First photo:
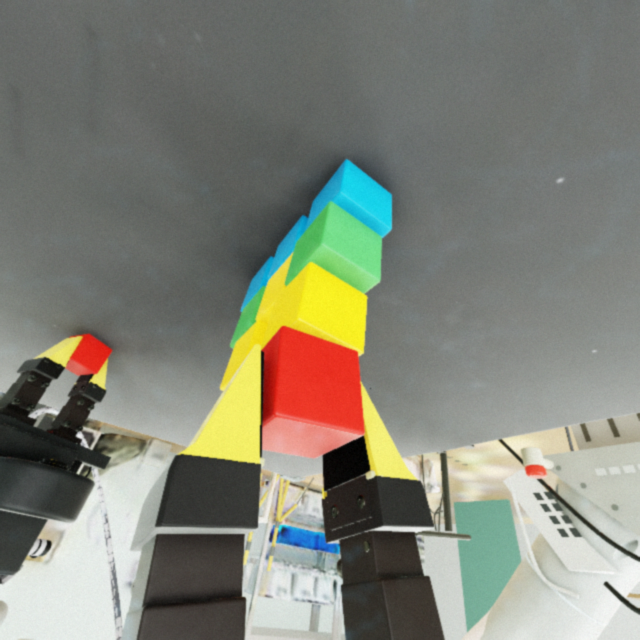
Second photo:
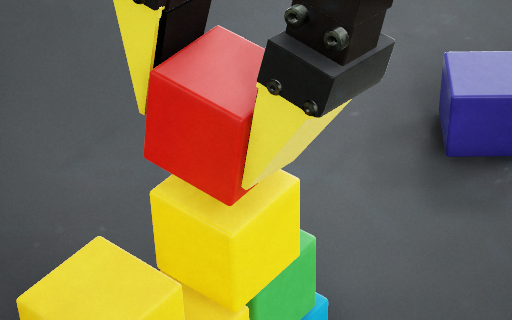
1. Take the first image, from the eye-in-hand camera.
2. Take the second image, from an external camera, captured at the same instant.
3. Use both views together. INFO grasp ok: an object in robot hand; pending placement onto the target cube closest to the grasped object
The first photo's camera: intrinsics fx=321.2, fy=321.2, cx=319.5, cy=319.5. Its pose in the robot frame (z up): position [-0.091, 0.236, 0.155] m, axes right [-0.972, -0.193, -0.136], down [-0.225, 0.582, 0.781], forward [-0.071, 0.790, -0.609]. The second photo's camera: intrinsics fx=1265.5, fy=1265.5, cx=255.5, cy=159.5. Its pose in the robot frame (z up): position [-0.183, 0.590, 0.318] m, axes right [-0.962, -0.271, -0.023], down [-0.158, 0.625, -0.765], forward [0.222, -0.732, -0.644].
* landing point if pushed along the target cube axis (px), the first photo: (304, 345)
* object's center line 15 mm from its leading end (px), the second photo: (223, 114)
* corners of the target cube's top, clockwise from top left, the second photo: (146, 191), (218, 135), (302, 177), (231, 238)
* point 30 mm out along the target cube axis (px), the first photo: (295, 429)
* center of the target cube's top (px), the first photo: (309, 353)

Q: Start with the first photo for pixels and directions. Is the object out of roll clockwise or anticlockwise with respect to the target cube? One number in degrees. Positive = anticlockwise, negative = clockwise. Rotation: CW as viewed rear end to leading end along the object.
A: 4

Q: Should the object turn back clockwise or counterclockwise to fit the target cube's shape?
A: clockwise
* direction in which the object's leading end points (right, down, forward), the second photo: [-0.11, 0.76, 0.64]

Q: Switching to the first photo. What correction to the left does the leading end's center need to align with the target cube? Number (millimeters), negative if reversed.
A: -3

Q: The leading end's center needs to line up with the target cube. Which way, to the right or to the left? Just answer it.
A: right
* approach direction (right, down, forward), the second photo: [0.02, 0.76, 0.64]

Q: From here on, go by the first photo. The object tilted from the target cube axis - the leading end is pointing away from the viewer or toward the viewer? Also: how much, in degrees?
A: 1° away
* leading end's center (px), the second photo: (218, 156)

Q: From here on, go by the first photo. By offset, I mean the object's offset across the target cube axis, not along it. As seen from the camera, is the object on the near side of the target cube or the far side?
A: near
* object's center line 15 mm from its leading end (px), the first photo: (299, 396)
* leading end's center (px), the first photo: (301, 357)
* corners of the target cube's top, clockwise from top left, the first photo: (258, 352), (296, 318), (365, 354), (319, 379)

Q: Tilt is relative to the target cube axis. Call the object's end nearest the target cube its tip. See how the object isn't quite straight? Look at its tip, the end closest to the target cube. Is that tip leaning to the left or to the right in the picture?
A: Left

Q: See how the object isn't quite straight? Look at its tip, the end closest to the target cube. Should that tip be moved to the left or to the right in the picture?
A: Right
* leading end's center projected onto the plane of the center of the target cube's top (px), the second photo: (219, 171)
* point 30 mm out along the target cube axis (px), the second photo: (220, 97)

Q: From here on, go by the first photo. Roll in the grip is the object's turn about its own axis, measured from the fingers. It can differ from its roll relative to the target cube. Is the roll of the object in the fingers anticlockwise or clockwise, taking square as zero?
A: anticlockwise
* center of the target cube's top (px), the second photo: (224, 184)
